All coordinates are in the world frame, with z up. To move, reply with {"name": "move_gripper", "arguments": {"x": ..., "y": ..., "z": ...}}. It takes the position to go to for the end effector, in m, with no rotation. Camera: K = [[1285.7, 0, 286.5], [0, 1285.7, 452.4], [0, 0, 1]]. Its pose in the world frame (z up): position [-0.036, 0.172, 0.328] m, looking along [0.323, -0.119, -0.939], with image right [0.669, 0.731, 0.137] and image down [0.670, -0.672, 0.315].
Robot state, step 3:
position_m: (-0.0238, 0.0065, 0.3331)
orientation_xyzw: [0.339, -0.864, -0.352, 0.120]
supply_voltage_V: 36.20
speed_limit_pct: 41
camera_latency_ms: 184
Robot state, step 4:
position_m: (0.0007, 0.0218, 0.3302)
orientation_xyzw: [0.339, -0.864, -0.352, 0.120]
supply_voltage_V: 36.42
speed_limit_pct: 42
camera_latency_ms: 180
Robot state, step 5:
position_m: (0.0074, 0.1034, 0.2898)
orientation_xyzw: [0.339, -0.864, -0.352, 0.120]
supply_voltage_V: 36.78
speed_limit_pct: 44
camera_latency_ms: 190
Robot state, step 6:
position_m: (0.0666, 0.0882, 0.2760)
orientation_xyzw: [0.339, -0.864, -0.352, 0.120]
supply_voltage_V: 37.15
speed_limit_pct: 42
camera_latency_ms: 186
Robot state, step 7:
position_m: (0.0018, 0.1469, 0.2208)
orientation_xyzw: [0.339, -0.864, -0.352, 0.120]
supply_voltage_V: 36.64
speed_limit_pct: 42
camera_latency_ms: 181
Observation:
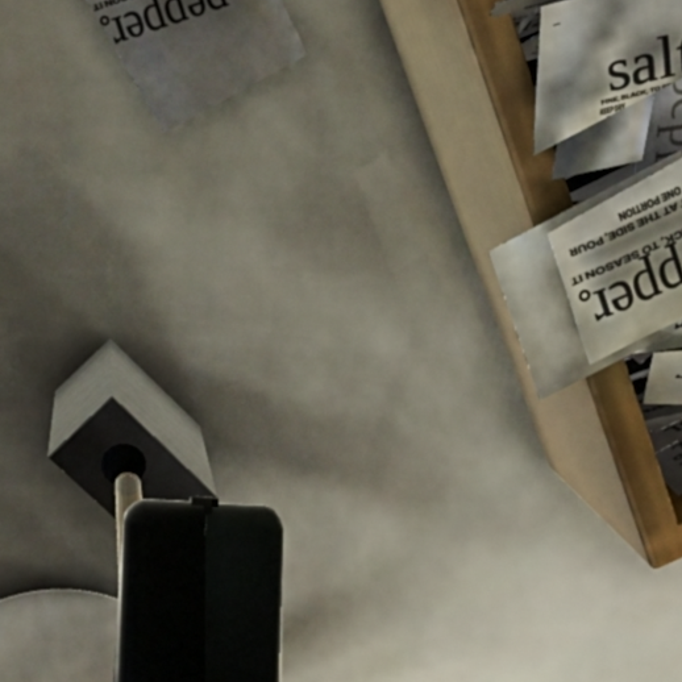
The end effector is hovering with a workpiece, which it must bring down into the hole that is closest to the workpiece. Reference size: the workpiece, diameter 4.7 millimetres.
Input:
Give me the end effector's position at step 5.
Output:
(0.0074, 0.1034, 0.2898)

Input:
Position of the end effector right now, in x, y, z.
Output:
(0.0018, 0.1469, 0.2208)

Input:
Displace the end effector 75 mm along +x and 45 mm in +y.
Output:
{"name": "move_gripper", "arguments": {"x": 0.0768, "y": 0.1919, "z": 0.2208}}

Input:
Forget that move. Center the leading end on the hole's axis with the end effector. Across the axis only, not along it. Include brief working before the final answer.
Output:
Now at (0.0018, 0.1469, 0.2208)
Move by (-0.0018, 0.0008, 0.0000)
x: 0.0018 - 0.0018 = 0.0000
y: 0.1469 + 0.0008 = 0.1477
z: 0.2208 + 0.0000 = 0.2208
Final answer: {"name": "move_gripper", "arguments": {"x": 0.0000, "y": 0.1477, "z": 0.2208}}
